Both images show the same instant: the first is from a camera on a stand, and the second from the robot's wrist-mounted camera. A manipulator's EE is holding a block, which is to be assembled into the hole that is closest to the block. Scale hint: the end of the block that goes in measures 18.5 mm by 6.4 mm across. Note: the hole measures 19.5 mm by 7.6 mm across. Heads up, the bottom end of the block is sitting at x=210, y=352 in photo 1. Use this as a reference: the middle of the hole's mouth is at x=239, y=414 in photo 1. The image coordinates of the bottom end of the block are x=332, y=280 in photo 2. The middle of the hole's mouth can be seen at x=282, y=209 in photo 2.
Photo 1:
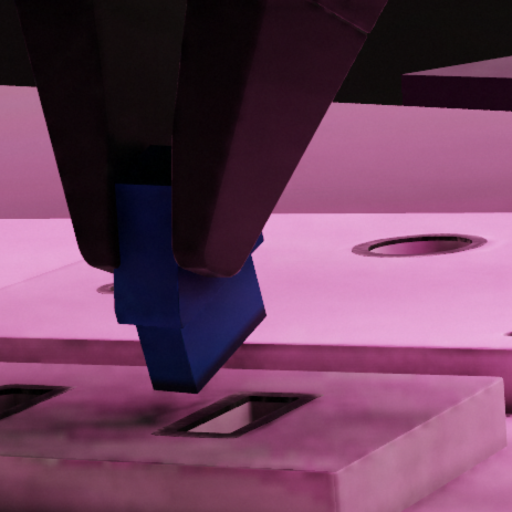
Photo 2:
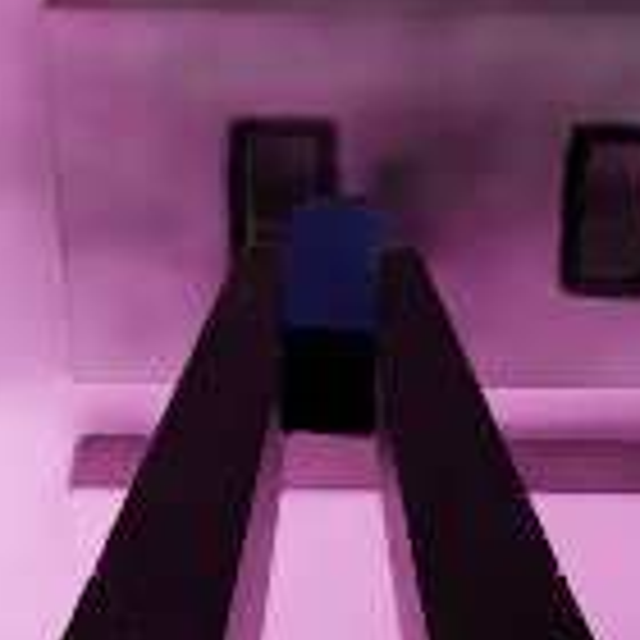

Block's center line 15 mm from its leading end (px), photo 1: x=183, y=248
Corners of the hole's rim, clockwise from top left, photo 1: x=174, y=431, x=248, y=395, x=302, y=397, x=230, y=433
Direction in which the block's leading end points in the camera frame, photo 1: [0.25, 0.85, 0.47]
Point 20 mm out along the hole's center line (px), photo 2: x=275, y=336
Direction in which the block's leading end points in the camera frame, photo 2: [0.02, -0.10, 0.99]
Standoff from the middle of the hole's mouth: 7 mm
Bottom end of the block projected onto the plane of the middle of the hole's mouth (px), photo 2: x=333, y=239
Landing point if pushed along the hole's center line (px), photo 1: x=215, y=405

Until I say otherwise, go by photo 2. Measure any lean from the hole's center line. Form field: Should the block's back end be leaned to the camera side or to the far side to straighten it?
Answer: The back end should be leaned 20° to the far side.

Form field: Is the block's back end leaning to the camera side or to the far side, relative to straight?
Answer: The back end leans 20° to the camera side.

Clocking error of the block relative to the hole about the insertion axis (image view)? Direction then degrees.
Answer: CW 4 deg

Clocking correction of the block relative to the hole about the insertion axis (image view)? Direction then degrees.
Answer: CCW 4 deg

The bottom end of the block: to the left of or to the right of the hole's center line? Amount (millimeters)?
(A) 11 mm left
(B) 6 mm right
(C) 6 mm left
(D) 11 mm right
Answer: B

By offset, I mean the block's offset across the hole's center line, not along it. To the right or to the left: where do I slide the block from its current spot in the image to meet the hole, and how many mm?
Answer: To the left, 6 mm

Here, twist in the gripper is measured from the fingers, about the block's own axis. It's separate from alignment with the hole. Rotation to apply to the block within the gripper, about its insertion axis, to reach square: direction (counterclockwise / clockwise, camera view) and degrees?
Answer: counterclockwise, 5°

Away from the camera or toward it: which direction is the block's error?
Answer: Away from the camera.
